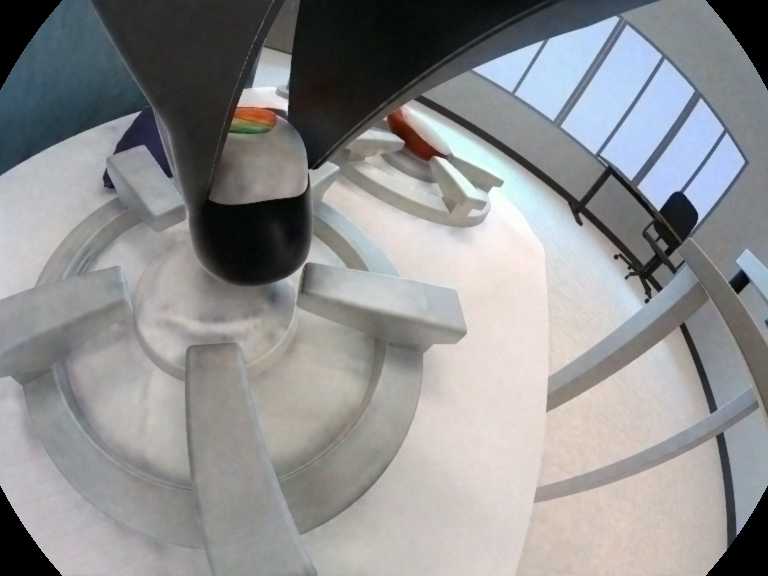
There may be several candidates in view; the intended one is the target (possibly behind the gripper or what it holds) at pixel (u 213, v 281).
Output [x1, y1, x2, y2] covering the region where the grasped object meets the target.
[80, 30, 400, 350]
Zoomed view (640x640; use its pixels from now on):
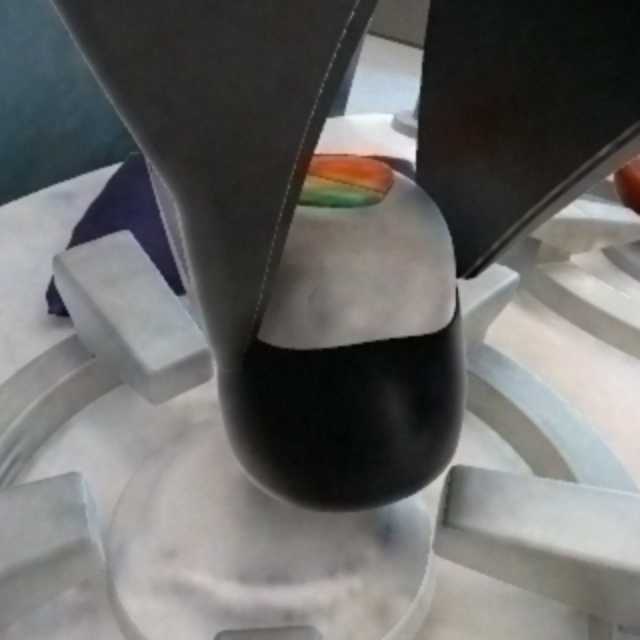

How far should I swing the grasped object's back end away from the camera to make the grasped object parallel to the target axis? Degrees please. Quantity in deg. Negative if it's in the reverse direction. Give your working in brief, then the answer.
If it were straight, the grasped object would be seen about 48° from end-on
It's seen about 51° from end-on
Its back end leans 51 - 48 = 3° further from the camera, so its leading end points nearer to the camera
Final answer: -3

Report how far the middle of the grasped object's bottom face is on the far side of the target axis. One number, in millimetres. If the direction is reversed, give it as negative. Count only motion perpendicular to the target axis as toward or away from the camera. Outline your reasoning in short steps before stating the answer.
Leading end at [338, 416], target at [266, 503]
Gap along the axis ≈ 13.2 mm
Pushed straight on, it lands at [332, 486]
Its miss has a component of 17.5 px further from the camera
Scale that way ≈ 5.6 px/mm
Offset = 17.5 / 5.6 = 3.1 mm
Final answer: 3.1

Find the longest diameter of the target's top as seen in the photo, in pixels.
249

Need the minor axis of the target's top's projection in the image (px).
205

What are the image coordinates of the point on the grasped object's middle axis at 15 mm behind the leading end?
[343, 309]

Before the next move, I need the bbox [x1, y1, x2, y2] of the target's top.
[143, 414, 391, 620]

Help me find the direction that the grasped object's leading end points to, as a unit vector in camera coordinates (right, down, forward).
[-0.30, 0.67, 0.68]
